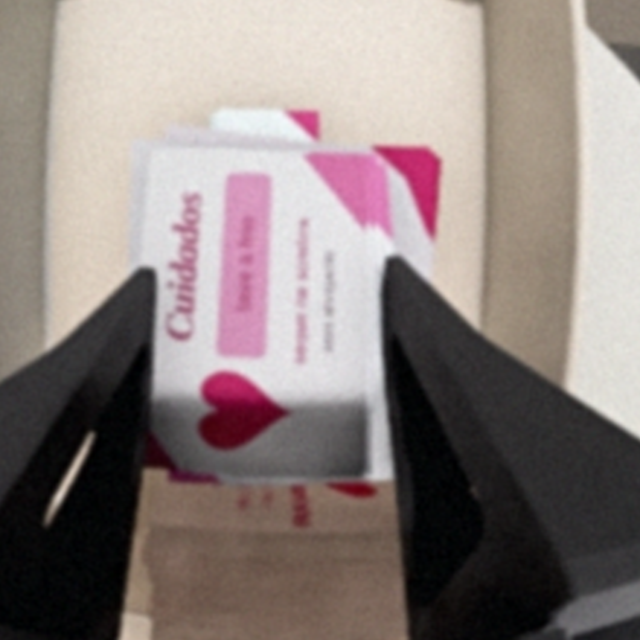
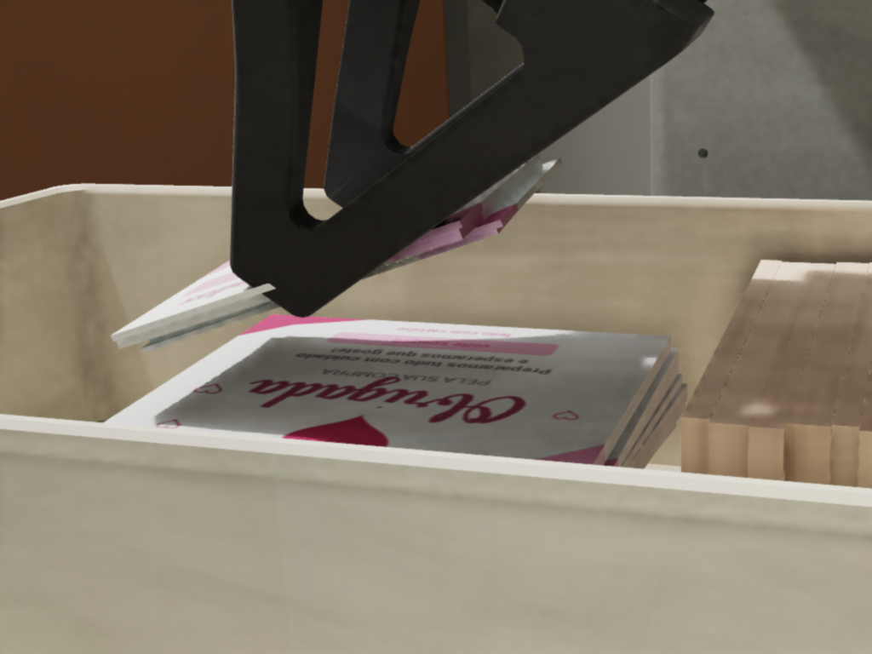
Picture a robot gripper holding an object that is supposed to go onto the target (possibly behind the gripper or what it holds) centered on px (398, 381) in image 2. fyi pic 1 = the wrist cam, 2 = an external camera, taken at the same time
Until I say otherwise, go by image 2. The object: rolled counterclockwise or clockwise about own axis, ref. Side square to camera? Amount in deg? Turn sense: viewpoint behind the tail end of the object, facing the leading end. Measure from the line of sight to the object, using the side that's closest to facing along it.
26° clockwise

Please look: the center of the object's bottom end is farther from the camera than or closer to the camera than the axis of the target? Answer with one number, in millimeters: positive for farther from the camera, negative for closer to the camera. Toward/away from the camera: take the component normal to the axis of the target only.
3.0

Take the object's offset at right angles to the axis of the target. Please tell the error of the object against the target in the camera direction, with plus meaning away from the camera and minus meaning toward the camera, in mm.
+3.0 mm

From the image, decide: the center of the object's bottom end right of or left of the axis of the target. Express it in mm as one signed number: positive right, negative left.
-5.0

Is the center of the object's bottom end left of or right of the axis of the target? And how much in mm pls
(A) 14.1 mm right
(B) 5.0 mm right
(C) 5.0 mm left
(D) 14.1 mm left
C

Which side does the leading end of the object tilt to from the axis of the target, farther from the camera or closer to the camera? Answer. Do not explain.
Closer

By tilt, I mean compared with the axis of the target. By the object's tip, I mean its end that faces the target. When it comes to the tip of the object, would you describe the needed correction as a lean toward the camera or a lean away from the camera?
Away

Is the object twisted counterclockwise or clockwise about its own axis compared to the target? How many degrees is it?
0°

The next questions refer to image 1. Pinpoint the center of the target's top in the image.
(277, 319)

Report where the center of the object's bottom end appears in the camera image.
(283, 319)

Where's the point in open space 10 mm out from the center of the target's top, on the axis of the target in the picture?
(277, 331)

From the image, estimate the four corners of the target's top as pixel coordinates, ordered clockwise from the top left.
(130, 138), (432, 144), (412, 469), (128, 463)

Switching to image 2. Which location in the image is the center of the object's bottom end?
(361, 256)

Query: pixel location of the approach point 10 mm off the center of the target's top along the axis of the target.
(395, 326)

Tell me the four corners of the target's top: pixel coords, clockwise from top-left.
(79, 436), (270, 311), (672, 333), (583, 482)

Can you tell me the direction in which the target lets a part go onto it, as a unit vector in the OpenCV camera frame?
[0.05, 0.95, 0.29]

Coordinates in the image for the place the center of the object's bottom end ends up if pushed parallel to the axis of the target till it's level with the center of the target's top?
(369, 377)

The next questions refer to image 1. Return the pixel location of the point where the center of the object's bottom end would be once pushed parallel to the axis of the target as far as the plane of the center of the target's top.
(281, 296)

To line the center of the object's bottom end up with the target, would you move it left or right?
Left

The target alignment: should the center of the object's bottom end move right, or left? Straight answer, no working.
Left

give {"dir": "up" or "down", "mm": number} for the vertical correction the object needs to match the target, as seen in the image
{"dir": "down", "mm": 5.7}

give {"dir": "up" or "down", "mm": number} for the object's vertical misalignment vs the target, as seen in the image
{"dir": "up", "mm": 5.7}
